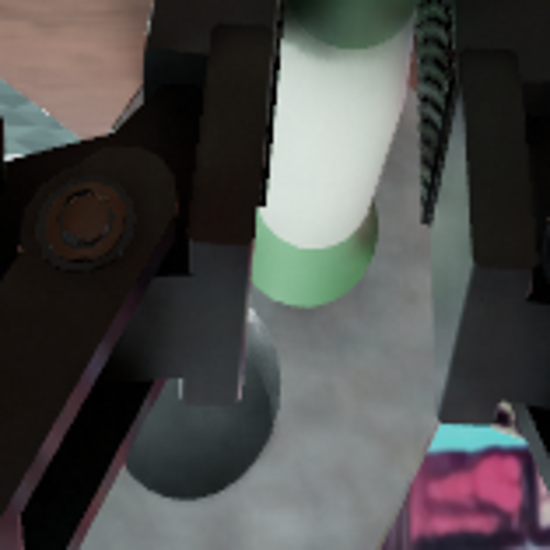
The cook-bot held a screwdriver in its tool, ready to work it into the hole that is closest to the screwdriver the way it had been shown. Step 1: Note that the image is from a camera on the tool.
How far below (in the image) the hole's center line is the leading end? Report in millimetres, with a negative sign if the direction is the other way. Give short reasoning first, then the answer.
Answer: Leading end at (304, 232), hole at (194, 390)
Gap along the axis ≈ 21.7 mm
Pushed straight in, it lands at (296, 276)
Its miss has a component of 115.7 px toward the top of the picture
Scale that way ≈ 10.59 px/mm
Offset = 115.7 / 10.59 = 10.9 mm
Answer: -10.9
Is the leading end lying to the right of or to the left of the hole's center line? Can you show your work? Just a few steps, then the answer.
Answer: Leading end at (304, 232), hole at (194, 390)
Gap along the axis ≈ 21.7 mm
Pushed straight in, it lands at (296, 276)
Its miss has a component of 94.5 px to the right
Scale that way ≈ 8.9 px/mm
Offset = 94.5 / 8.9 = 10.6 mm
Answer: right
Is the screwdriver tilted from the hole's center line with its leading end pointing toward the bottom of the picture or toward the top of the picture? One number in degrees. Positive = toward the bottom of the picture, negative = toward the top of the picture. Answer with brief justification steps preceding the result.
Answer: Leading end at (304, 232)
30 mm back along its center line: (330, 97)
If it were straight, that would be at (319, 151)
The difference has a component of 55.3 px toward the top of the picture
At about 12.24 px/mm, that's 55.3 / 12.24 = 4.5 mm
Its tail end leans asin(4.5 / 30) = 9° that way, so its leading end points toward the bottom of the picture
Answer: 9
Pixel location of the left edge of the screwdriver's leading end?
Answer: (234, 229)
